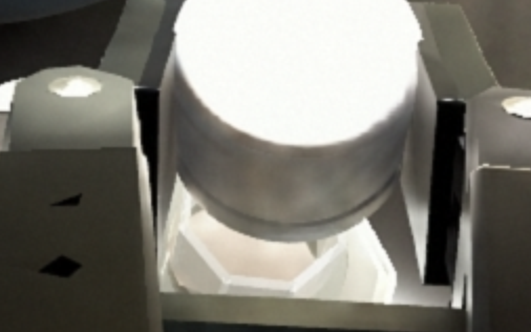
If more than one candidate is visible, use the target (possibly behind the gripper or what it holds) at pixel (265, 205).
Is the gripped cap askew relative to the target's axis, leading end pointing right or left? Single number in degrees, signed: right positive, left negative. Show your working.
Leading end at (289, 132)
20 mm back along its center line: (296, 50)
If it were straight, that would be at (316, 59)
The difference has a component of 21.6 px left
At about 8.49 px/mm, that's 21.6 / 8.49 = 2.5 mm
Its top leans asin(2.5 / 20) = 7° that way, so its leading end points right
Answer: 7

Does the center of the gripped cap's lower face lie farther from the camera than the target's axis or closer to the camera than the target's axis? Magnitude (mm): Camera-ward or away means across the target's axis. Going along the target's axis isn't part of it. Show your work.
Leading end at (289, 132), target at (265, 205)
Gap along the axis ≈ 20.4 mm
Pushed straight on, it lands at (267, 191)
Its miss has a component of 13.2 px farther from the camera
Scale that way ≈ 6.3 px/mm
Offset = 13.2 / 6.3 = 2.1 mm
Answer: 2.1 mm farther

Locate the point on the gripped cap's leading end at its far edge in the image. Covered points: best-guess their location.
(324, 39)

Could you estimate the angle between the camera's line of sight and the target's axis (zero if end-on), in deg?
23

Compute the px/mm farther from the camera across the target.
6.3

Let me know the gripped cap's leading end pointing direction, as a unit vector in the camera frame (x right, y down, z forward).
[-0.02, 0.59, 0.81]

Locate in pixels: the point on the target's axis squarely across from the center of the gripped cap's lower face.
(287, 147)
